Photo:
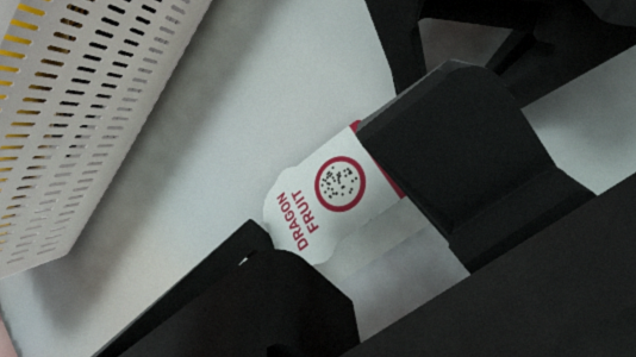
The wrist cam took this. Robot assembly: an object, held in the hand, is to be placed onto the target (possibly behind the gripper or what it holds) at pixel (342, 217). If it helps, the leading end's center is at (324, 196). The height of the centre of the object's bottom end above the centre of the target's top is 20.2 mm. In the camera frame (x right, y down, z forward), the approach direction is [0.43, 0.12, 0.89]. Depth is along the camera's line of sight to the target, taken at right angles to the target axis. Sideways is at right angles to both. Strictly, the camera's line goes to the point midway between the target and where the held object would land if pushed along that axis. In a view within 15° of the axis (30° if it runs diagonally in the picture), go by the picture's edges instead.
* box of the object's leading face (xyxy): [256, 117, 415, 280]
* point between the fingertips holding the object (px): (313, 182)
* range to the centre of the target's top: 15.1 cm
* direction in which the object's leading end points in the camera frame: [0.50, 0.31, 0.81]
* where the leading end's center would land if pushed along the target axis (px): (341, 193)
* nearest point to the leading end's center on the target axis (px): (326, 224)
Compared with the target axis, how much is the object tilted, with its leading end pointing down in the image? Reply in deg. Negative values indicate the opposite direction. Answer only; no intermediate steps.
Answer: +13
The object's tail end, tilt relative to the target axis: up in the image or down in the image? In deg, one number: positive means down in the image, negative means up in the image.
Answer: -13
